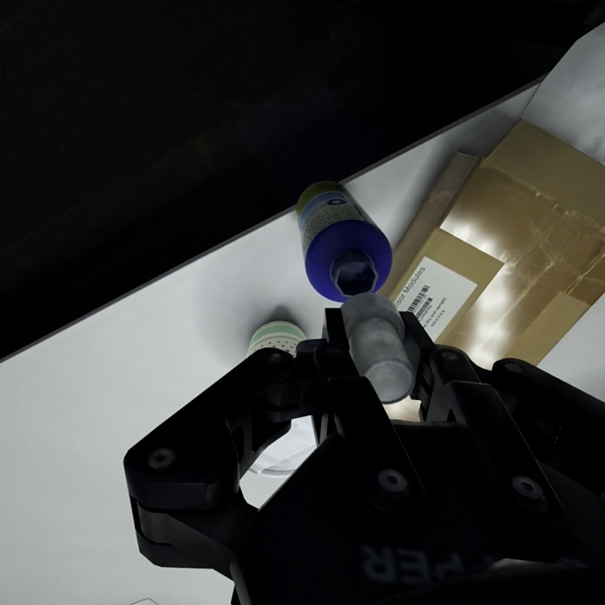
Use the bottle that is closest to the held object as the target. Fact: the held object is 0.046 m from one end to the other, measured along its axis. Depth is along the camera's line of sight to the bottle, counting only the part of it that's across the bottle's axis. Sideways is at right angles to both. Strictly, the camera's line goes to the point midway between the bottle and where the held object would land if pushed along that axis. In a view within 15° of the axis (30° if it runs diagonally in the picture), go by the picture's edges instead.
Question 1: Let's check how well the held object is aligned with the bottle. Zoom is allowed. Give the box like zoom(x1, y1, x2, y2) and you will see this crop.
zoom(260, 180, 480, 400)
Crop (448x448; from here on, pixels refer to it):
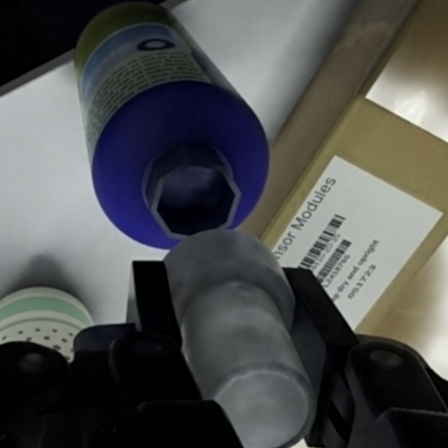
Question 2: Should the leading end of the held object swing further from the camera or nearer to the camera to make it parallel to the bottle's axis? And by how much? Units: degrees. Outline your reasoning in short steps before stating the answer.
If it were straight, the held object would be seen about 33° from end-on
It's seen about 29° from end-on
Its back end leans 33 - 29 = 4° nearer to the camera, so its leading end points further from the camera
Final answer: 4° nearer
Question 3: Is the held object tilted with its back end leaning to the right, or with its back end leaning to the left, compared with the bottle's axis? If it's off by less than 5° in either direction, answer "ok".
ok
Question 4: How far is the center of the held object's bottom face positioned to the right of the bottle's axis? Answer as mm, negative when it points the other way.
-3.5
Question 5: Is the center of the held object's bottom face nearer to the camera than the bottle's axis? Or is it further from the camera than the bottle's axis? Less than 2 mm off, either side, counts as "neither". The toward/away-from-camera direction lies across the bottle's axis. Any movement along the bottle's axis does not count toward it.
Further
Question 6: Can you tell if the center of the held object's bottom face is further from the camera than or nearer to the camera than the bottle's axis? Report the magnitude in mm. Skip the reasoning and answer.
4.6 mm further
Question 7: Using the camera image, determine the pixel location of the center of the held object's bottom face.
(217, 288)
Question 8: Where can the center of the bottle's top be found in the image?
(196, 202)
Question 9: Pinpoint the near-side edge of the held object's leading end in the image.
(193, 233)
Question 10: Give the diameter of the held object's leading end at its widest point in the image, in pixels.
132
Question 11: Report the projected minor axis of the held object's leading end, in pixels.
115
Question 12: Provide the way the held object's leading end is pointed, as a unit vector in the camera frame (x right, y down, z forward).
[-0.01, -0.41, 0.91]
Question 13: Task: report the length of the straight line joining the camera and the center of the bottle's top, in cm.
19.9 cm
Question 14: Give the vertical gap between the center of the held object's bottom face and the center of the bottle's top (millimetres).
33.7
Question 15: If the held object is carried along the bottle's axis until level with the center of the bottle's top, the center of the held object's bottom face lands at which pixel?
(189, 222)
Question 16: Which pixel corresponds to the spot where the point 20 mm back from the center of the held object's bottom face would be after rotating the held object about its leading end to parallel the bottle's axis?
(238, 339)
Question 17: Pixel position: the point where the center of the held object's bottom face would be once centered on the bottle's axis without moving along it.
(225, 265)
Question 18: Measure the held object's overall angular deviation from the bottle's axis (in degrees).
5
